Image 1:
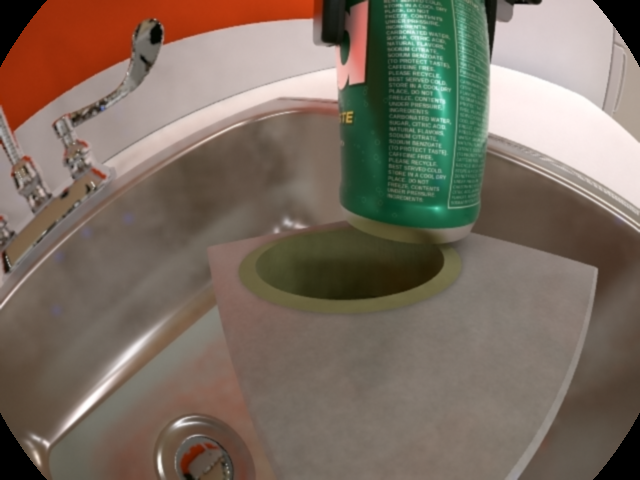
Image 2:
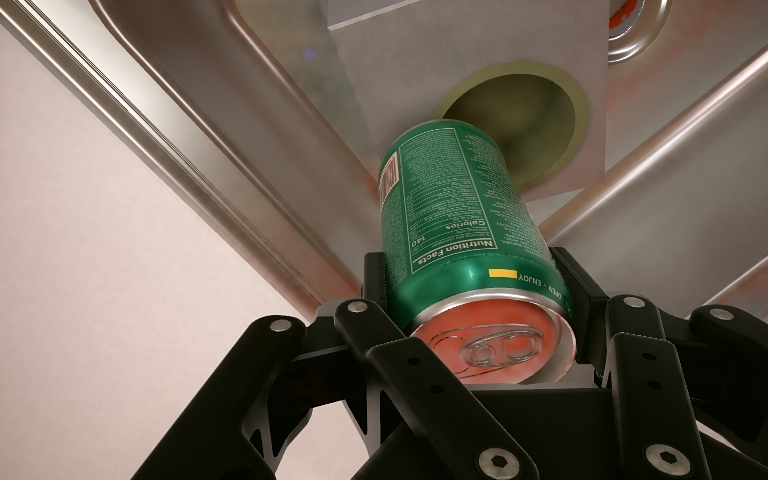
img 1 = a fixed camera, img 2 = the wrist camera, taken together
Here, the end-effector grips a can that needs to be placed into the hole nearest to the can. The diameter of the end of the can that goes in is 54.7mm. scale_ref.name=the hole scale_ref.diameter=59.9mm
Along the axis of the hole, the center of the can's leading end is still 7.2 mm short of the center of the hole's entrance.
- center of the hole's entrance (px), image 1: (349, 252)
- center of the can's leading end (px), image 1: (407, 216)
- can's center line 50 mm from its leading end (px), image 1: (414, 85)
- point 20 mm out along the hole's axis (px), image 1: (346, 190)
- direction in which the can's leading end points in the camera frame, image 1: [0.02, 0.90, 0.43]
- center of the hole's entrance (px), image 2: (504, 137)
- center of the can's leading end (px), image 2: (439, 172)
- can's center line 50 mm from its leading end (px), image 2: (456, 243)
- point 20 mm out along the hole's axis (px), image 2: (515, 167)
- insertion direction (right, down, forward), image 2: [-0.05, -0.73, 0.68]
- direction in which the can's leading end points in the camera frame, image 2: [-0.04, -0.62, 0.79]
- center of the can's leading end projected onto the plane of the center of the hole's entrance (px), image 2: (437, 162)
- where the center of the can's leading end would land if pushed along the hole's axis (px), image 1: (407, 233)

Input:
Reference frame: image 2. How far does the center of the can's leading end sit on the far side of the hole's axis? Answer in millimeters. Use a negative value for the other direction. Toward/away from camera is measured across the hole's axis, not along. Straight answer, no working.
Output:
+2.1

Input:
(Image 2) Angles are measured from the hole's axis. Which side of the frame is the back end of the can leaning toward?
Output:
Right

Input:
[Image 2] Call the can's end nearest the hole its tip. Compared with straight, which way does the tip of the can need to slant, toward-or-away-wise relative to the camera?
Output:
Toward the camera
